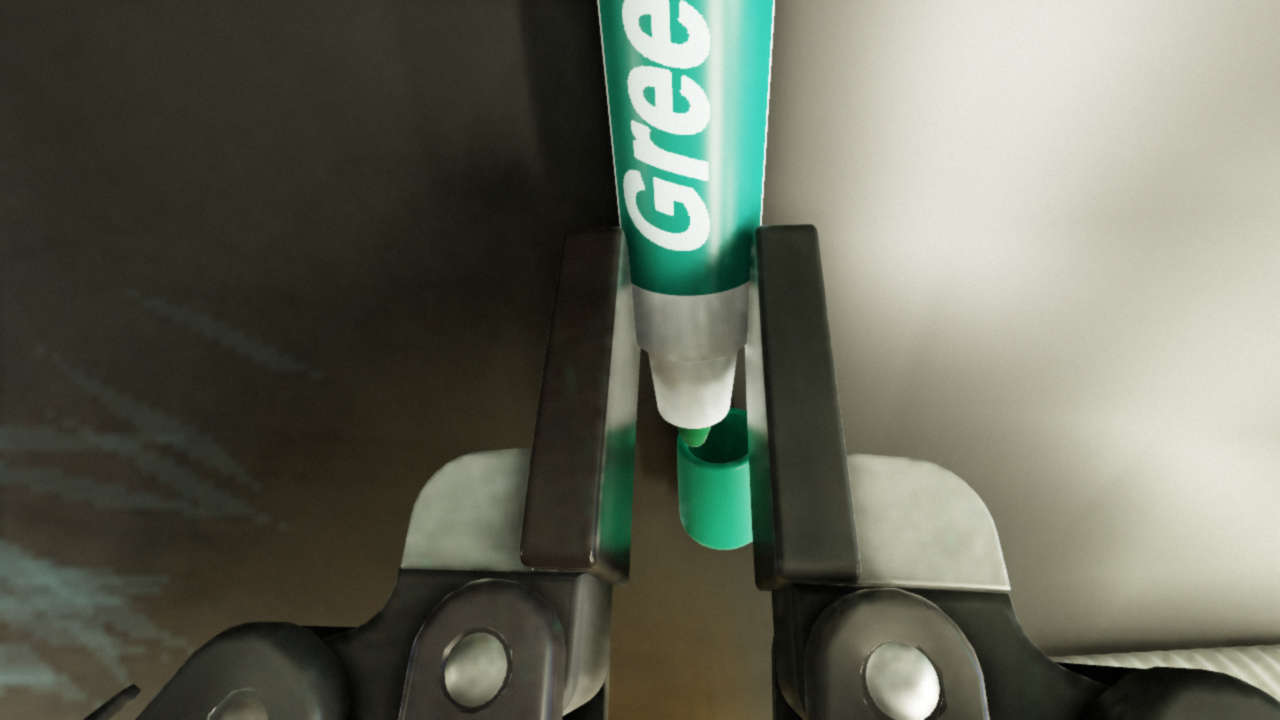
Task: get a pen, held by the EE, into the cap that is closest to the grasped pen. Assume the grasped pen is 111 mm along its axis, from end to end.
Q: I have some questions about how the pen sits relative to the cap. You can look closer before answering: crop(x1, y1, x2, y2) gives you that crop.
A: crop(470, 10, 1010, 550)
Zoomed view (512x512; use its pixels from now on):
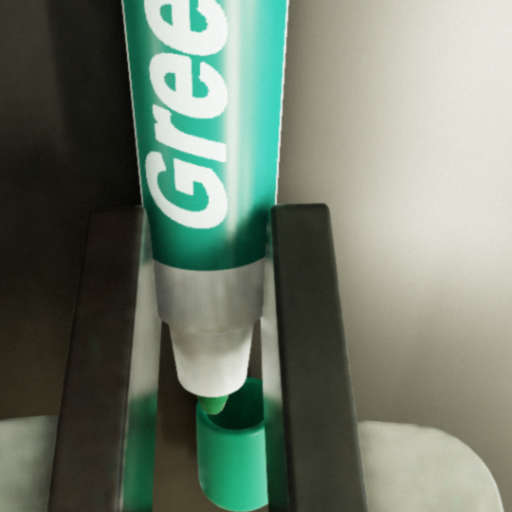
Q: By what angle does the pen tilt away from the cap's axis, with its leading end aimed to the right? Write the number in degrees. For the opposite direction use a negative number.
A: -6
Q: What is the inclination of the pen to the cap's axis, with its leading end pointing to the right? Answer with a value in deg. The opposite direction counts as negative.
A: -6
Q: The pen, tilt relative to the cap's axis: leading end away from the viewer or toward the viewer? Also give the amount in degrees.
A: 4° toward
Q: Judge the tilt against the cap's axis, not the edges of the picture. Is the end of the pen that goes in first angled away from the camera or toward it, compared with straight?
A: toward
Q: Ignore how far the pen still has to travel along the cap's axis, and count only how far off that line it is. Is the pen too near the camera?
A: Yes
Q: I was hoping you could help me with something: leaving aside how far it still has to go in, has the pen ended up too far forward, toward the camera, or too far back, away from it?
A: forward
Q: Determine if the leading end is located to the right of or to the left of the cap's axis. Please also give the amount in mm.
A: 5 mm left
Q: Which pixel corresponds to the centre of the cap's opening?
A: (237, 404)
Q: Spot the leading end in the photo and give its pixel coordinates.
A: (212, 408)
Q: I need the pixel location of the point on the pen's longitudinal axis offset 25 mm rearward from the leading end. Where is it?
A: (209, 278)
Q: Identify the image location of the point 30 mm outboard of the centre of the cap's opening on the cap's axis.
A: (221, 271)
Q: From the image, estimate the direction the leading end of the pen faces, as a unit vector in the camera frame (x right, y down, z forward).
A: [0.07, 0.84, 0.55]
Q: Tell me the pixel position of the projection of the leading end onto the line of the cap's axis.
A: (233, 372)
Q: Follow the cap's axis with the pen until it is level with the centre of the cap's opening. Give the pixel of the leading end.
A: (218, 441)
